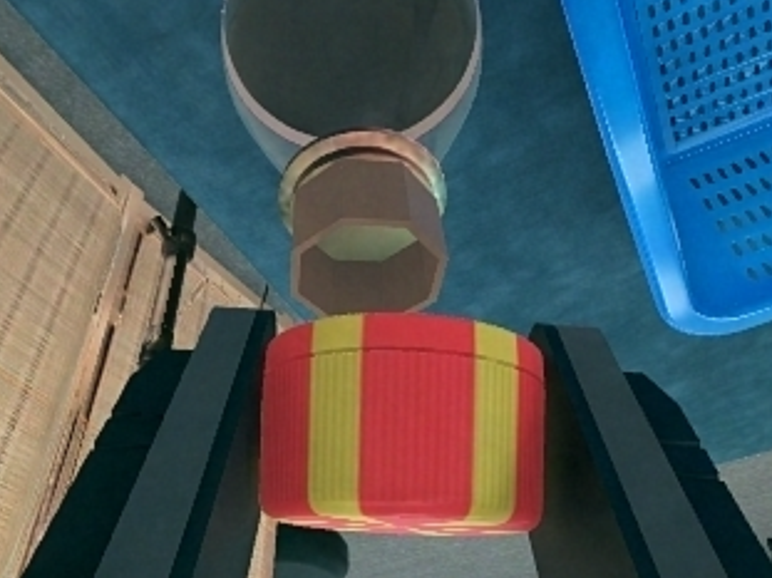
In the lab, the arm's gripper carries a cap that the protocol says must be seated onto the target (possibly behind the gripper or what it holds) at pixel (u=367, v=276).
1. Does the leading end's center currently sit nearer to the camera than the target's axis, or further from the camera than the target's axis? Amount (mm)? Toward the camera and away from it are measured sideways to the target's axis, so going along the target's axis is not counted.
12.7 mm nearer
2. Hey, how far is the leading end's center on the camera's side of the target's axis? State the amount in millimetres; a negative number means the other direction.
+12.7
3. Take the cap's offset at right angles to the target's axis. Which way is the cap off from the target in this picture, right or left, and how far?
Right, 3.8 mm
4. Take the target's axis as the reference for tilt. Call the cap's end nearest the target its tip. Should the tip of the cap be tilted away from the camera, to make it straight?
Yes
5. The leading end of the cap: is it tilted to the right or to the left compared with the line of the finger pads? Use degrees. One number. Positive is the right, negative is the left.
0
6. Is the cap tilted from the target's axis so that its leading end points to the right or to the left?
right
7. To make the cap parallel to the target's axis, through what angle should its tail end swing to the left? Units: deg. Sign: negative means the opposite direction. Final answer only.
-7
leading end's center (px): [402, 360]
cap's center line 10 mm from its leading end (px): [400, 448]
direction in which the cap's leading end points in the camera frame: [0.04, -0.90, 0.44]
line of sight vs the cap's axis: 73°
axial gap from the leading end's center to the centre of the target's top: 26.2 mm
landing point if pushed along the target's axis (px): [387, 214]
